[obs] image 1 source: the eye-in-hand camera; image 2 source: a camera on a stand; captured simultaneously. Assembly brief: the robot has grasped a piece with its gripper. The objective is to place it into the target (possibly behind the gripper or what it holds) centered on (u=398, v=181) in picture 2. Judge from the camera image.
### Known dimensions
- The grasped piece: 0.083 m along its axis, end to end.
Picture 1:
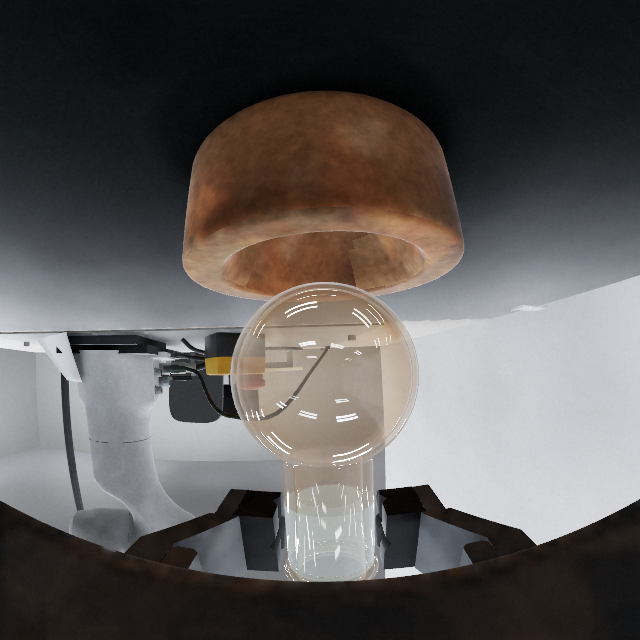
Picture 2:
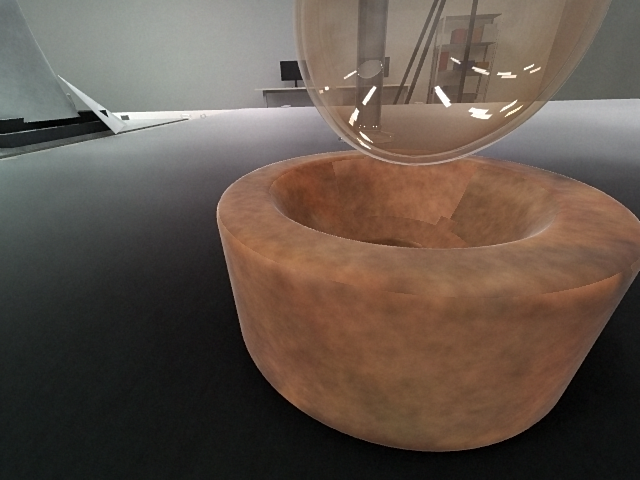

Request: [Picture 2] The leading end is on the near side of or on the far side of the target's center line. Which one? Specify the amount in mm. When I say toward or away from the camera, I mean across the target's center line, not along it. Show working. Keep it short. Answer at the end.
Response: Picture 2: leading end at [409, 162], target at [398, 181]
Picture 1: leading end at [321, 285], target at [324, 274]
Let g be the gap along the axis, d the offset away from picture 2's camera, and s the offset to the right in picture 2
s ≈ 1.8 mm
In picture 2 it looks 4.2 mm out along the axis: 0.96 g + 0.29 d = 4.2
In picture 1 it looks -1.0 mm across the axis (right is positive): -0.93 d + 0.38 s = -1.0
Solving: g = 3.8 mm, d = 1.8 mm
Answer: Far side, 1.8 mm

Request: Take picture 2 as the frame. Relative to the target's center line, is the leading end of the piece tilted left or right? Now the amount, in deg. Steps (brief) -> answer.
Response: Leading end at [409, 162]
20 mm back along its center line: [424, 53]
If it were straight, that would be at [422, 53]
The difference has a component of 1.5 px right
At about 5.69 px/mm, that's 1.5 / 5.69 = 0.3 mm
Its tail end leans asin(0.3 / 20) = 1° that way, so its leading end points left
Answer: Left, 1 degree

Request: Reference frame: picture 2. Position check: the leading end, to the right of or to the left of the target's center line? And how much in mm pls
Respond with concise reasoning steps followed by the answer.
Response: Leading end at [409, 162], target at [398, 181]
Gap along the axis ≈ 3.9 mm
Pushed straight in, it lands at [407, 180]
Its miss has a component of 8.5 px right
Scale that way ≈ 4.63 px/mm
Offset = 8.5 / 4.63 = 1.8 mm
Answer: Right, 1.8 mm
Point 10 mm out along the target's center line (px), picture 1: [326, 309]
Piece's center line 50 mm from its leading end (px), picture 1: [327, 471]
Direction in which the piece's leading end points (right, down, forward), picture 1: [-0.03, -0.99, 0.17]
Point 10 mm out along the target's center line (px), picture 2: [403, 134]
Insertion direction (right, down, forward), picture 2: [0.03, 0.88, 0.48]
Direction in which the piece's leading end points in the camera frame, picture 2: [0.01, 0.89, 0.46]
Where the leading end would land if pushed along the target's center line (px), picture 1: [320, 272]
